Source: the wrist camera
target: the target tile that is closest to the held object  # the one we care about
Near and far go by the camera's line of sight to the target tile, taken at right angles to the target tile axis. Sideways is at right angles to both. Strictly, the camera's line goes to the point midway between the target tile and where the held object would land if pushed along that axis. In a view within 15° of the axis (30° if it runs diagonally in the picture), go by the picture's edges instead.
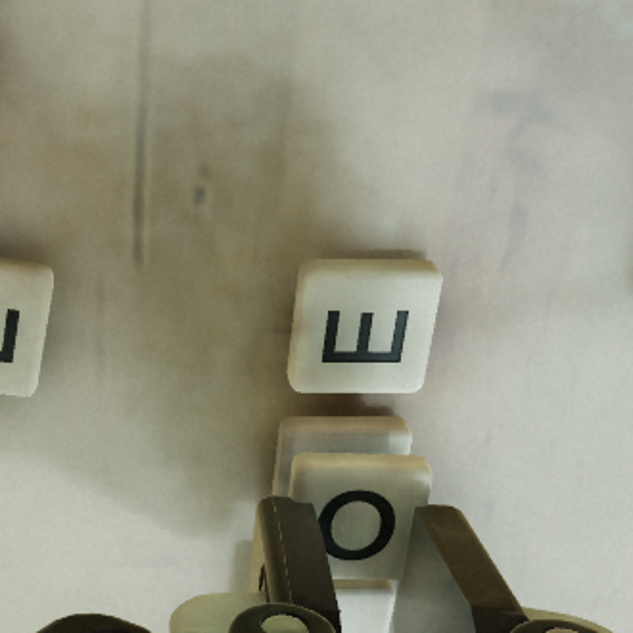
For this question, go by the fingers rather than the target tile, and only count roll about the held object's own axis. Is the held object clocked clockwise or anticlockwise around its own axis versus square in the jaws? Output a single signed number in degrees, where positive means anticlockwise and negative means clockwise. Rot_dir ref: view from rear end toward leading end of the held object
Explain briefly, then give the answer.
Across its leading end, its midline runs from (286, 508) to (418, 511)
Square in the fingers, that would run from (286, 507) to (418, 512)
So it's rolled about 1° anticlockwise
So: 1
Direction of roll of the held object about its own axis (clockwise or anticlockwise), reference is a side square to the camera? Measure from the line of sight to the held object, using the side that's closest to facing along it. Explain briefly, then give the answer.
Across its leading end, its midline runs from (286, 508) to (418, 511)
Square to the camera, that would run from (288, 529) to (417, 490)
So it's rolled about 22° clockwise
So: Clockwise
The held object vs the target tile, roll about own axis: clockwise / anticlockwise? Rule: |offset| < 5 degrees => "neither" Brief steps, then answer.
Across its leading end, its midline runs from (286, 508) to (418, 511)
Matched to the target tile, that would run from (286, 508) to (418, 511)
So it's rolled about 0°
So: neither
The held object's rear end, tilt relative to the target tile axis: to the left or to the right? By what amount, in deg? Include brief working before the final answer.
Leading end at (352, 510)
10 mm back along its center line: (365, 549)
If it were straight, that would be at (368, 552)
The difference has a component of 1.8 px to the left
At about 7.46 px/mm, that's 1.8 / 7.46 = 0.2 mm
Its rear end leans asin(0.2 / 10) = 1° that way, so its leading end points to the right
So: Left, 1 degree
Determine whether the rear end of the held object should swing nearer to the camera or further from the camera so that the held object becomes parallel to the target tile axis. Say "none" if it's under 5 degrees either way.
none
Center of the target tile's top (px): (342, 486)
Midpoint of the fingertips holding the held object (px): (349, 560)
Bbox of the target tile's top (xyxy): [272, 430, 416, 538]
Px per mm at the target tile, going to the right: 6.9
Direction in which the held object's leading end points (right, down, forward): [0.00, -0.47, 0.88]
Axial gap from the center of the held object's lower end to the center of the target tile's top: 6.2 mm
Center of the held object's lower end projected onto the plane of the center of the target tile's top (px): (343, 486)
